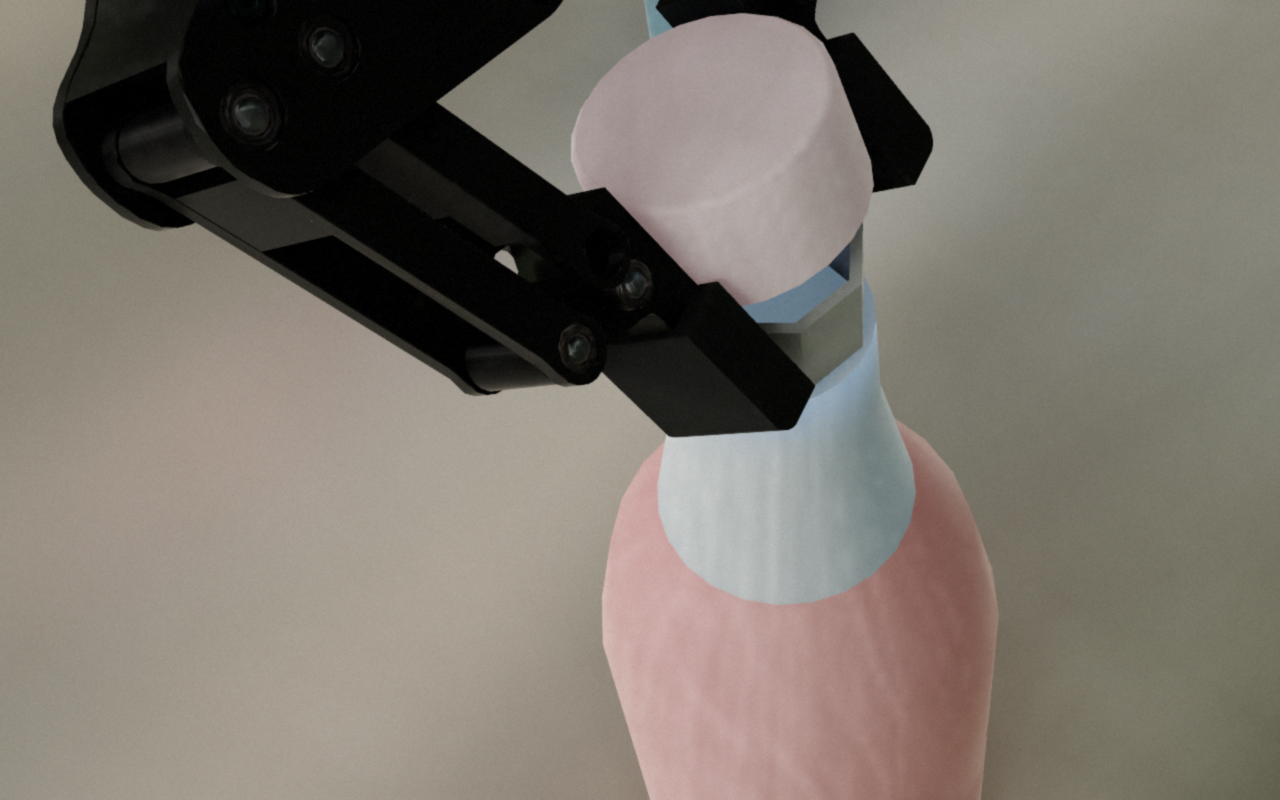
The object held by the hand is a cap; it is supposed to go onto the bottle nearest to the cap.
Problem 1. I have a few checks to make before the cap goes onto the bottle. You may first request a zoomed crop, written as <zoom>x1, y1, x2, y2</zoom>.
<zoom>470, 50, 920, 500</zoom>
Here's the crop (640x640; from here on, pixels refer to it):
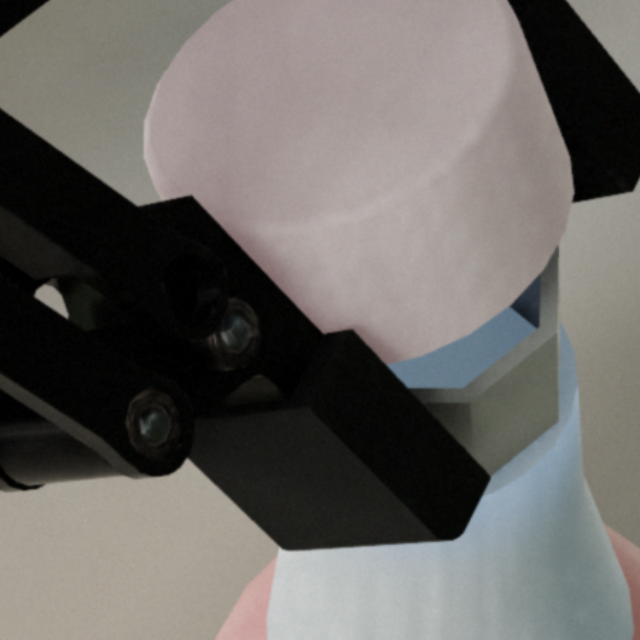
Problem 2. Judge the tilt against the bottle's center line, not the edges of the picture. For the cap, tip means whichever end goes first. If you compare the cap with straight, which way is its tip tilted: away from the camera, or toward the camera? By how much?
Toward the camera, 7 degrees
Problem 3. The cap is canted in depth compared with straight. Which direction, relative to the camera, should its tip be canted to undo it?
Away from the camera
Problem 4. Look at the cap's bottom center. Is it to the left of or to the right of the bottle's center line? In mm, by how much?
Left, 1.6 mm
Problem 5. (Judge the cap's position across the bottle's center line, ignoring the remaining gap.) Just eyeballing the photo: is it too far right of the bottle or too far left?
It's too far left.
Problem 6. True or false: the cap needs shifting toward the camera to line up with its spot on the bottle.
True
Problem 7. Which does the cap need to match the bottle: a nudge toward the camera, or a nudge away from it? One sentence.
It needs a nudge toward the camera.
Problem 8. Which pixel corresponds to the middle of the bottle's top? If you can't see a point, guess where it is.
[415, 285]
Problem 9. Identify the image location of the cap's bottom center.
[389, 221]
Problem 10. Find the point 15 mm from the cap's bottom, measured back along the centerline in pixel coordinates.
[329, 89]
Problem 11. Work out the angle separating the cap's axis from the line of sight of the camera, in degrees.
47°
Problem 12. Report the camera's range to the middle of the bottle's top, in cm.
22.2 cm
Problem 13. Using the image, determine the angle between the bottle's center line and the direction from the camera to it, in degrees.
37°
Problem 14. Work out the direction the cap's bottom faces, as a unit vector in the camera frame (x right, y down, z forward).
[0.34, 0.59, 0.73]
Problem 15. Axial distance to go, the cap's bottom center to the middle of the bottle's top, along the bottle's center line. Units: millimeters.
7.0 mm
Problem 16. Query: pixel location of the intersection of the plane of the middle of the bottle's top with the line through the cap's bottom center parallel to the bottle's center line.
[394, 274]
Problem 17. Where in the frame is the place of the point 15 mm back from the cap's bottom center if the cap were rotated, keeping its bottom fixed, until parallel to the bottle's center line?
[376, 97]
